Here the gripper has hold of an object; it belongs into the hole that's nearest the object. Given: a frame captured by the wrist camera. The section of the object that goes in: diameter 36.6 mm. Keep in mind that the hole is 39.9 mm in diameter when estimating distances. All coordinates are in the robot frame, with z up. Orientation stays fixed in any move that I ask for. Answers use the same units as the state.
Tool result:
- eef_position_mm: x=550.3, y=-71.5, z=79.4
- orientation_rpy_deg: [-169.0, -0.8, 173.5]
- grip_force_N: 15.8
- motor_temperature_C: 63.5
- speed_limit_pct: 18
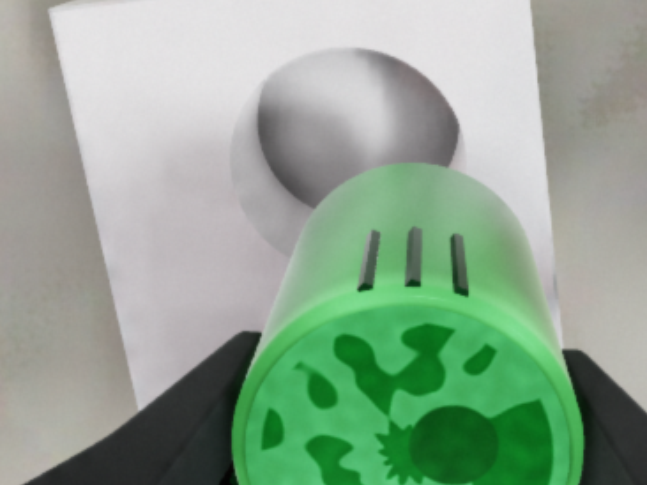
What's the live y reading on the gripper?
-71.5 mm

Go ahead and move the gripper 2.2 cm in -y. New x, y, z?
x=550.3, y=-93.5, z=79.4
